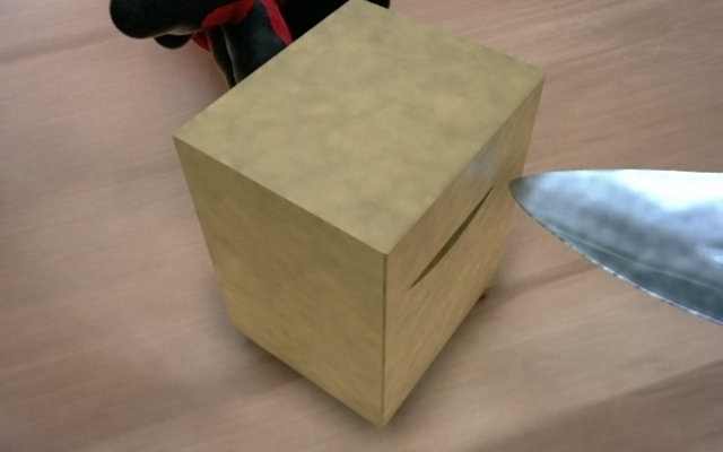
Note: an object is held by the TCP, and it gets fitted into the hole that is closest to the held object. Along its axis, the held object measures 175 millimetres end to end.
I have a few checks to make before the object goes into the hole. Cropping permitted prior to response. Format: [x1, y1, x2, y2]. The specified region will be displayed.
[290, 10, 690, 410]
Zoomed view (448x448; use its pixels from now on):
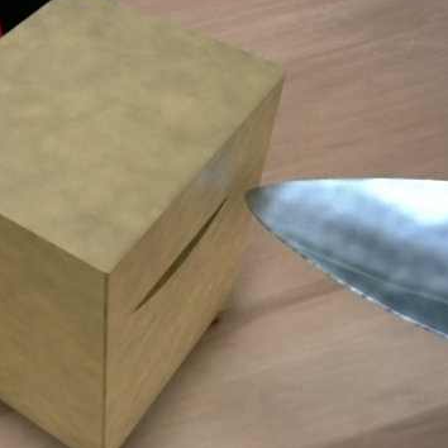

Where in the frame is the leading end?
x=245, y=193

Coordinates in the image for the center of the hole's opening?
x=181, y=257

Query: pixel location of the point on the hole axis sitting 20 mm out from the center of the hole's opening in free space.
x=264, y=301

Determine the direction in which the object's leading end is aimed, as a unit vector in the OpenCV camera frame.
[-0.83, -0.33, 0.46]

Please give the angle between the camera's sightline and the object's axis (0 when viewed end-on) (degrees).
73

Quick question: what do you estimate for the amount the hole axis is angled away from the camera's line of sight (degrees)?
75

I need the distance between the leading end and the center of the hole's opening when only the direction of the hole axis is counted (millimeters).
3.2

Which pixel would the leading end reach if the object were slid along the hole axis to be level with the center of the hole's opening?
x=232, y=187

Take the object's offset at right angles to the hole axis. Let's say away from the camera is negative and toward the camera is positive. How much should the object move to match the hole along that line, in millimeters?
+11.2 mm

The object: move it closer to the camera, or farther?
Closer

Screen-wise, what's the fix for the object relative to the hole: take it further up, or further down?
Take it further down on the screen.

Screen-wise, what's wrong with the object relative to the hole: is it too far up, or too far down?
It's too far up on the screen.

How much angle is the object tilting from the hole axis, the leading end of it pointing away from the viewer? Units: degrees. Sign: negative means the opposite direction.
4

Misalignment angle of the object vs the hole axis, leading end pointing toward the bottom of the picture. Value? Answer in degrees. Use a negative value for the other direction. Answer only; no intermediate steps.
7

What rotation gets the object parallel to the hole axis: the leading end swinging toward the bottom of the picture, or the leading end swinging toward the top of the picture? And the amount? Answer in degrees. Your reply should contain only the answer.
7° up
